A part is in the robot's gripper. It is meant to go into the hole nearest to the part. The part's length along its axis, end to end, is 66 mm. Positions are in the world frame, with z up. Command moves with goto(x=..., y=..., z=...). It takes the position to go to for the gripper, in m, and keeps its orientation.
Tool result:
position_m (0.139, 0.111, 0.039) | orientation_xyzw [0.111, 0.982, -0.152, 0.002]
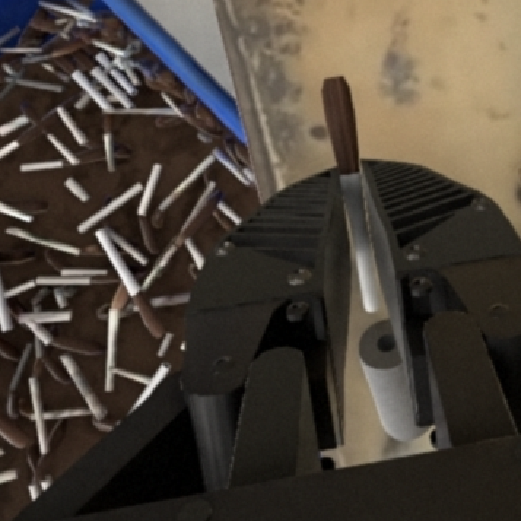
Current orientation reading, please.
[0.111, 0.982, -0.152, 0.002]

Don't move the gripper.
goto(x=0.139, y=0.111, z=0.039)
